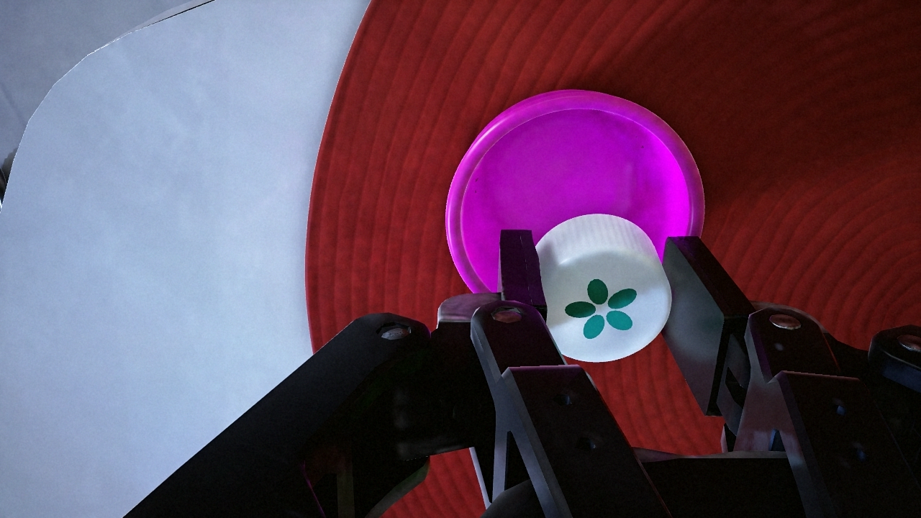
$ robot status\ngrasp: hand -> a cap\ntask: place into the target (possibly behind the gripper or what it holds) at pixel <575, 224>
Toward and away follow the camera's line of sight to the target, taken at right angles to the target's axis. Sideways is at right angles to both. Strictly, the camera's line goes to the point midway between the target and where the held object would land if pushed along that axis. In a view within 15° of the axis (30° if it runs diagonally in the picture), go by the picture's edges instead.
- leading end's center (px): (591, 269)
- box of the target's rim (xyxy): [459, 108, 692, 325]
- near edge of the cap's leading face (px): (572, 216)
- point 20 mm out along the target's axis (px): (588, 261)
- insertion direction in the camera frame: [0.00, -0.42, 0.91]
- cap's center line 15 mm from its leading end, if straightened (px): (602, 300)
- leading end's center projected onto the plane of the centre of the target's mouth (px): (588, 260)

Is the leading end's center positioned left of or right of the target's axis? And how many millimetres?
0 mm

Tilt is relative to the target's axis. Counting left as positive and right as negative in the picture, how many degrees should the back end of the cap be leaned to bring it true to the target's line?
-2°

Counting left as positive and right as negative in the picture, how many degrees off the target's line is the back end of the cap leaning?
2°

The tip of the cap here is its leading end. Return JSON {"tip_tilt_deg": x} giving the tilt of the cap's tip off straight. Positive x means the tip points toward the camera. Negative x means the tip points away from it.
{"tip_tilt_deg": 6}

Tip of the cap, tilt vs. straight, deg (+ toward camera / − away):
6°

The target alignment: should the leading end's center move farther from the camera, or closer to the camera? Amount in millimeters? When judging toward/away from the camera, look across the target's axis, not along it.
closer, 10 mm

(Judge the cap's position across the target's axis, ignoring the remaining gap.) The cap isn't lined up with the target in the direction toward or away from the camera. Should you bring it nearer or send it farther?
Nearer
